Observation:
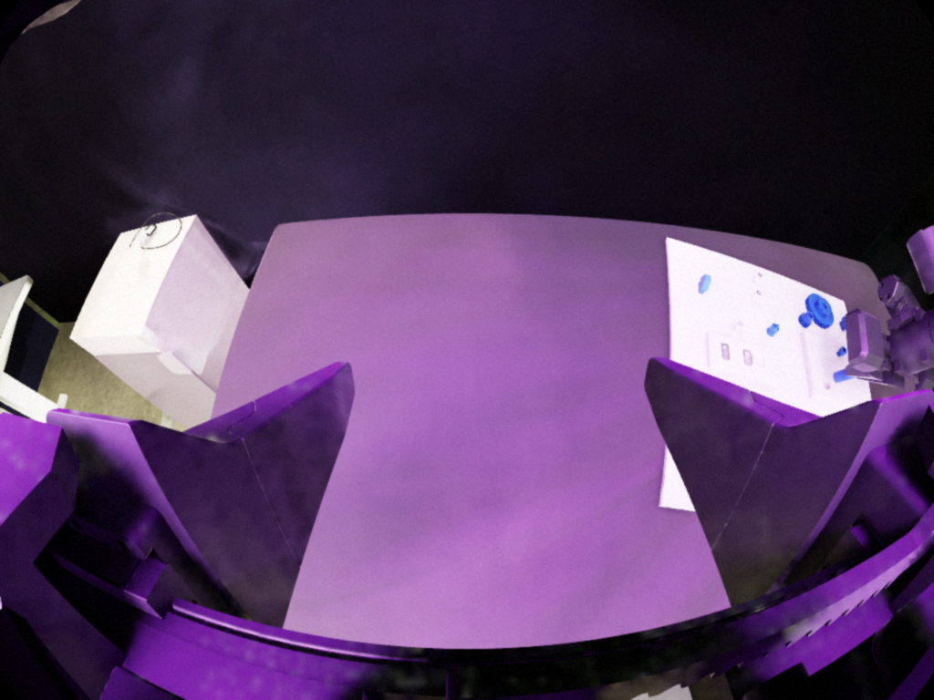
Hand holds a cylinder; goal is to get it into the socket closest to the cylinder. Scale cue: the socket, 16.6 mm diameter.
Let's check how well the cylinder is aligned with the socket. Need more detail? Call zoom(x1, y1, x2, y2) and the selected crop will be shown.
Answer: zoom(780, 320, 880, 420)
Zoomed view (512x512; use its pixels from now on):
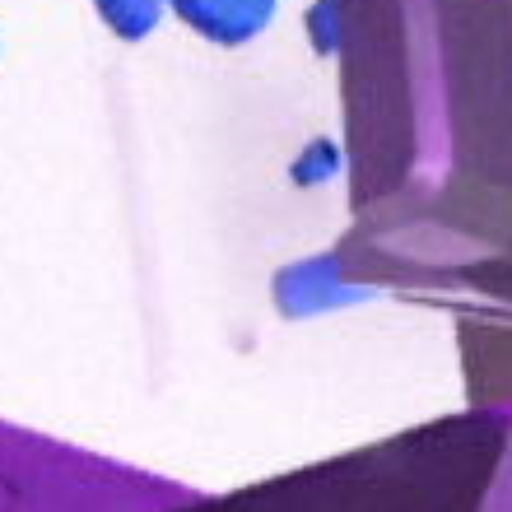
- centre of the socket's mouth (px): [239, 325]
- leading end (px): [287, 293]
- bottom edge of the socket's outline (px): [251, 352]
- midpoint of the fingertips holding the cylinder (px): [355, 274]
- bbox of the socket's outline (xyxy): [220, 297, 257, 353]
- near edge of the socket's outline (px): [224, 334]
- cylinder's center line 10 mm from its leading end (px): [311, 286]
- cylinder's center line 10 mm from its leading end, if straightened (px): [310, 278]
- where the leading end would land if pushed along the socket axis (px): [236, 328]
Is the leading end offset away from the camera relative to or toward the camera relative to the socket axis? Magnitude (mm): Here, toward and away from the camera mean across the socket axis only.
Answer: Hard to tell from this view: somewhere between 9.0 mm toward and 1.0 mm away. I'd look again from closer, or from another side.
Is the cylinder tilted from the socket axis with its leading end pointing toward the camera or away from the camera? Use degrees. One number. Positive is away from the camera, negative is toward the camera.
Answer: +6
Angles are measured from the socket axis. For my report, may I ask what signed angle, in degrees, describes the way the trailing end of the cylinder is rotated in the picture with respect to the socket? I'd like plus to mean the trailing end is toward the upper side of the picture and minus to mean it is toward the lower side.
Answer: -12°
